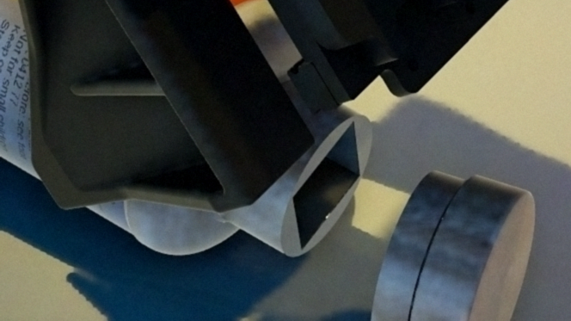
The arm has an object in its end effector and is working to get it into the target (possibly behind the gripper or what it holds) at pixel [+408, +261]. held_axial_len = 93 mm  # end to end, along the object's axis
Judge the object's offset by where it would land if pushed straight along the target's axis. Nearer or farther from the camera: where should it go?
nearer

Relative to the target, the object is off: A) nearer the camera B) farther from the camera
B

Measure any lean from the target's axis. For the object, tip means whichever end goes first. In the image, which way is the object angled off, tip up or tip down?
Tip down

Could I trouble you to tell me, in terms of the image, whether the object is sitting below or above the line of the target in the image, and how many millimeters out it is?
Above, 9.1 mm

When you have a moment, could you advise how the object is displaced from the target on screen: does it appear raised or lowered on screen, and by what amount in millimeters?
Raised, 9.1 mm

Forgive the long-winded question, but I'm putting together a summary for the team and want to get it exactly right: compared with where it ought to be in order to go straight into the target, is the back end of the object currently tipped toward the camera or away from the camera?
Away

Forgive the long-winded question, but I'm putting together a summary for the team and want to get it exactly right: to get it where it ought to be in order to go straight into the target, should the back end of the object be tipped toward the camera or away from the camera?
Toward
